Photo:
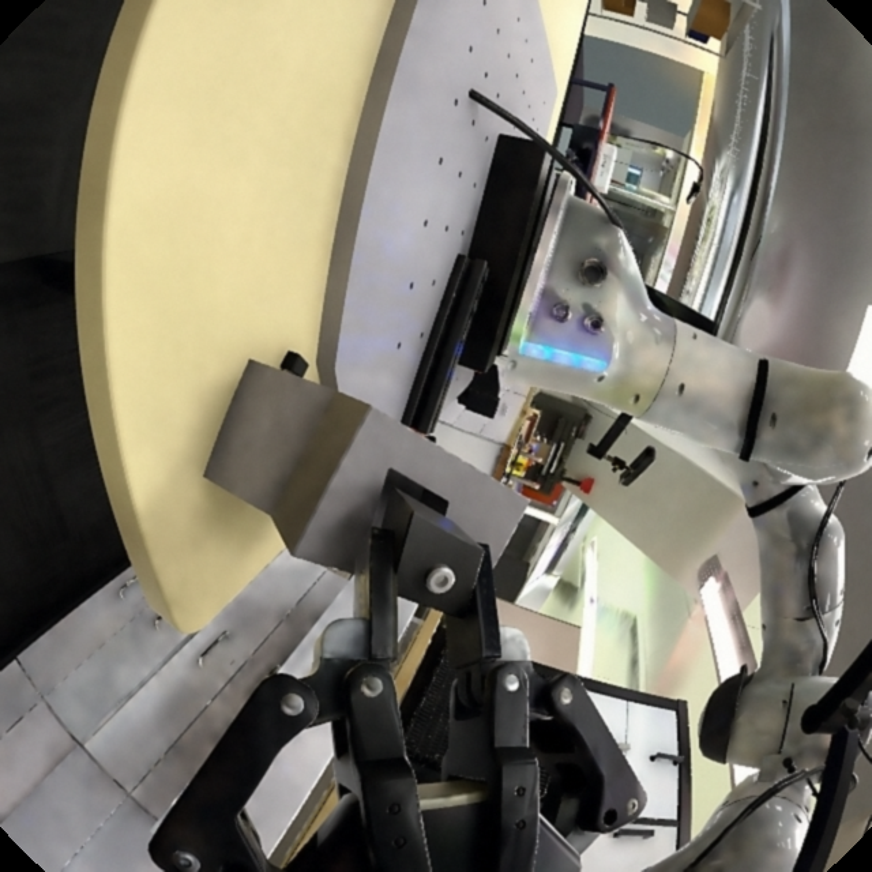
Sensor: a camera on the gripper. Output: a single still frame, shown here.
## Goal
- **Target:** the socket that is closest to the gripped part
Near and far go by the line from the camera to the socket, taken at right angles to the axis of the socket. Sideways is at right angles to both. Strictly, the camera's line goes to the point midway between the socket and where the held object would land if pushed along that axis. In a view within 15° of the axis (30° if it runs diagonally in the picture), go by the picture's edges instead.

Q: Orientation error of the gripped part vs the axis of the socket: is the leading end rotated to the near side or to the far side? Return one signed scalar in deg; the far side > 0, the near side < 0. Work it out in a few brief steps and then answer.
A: Leading end at x=416, y=537
20 mm back along its center line: x=435, y=563
If it were straight, that would be at x=452, y=567
The difference has a component of 12.7 px to the near side
At about 2.28 px/mm, that's 12.7 / 2.28 = 5.6 mm
Its back end leans asin(5.6 / 20) = 16° that way, so its leading end points to the far side
Final answer: 16
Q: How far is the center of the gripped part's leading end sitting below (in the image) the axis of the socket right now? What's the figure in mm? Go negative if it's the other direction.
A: 2.1
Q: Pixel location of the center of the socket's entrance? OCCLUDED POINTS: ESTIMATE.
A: x=410, y=525
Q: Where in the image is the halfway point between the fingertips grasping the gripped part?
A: x=422, y=548
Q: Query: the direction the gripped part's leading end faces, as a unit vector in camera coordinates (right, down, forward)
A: [-0.32, -0.14, 0.94]
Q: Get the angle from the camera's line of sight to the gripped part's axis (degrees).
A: 27°
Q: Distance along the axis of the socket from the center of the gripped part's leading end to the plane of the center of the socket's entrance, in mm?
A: 6.4 mm
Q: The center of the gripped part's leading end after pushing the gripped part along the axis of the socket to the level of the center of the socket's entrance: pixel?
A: x=406, y=529
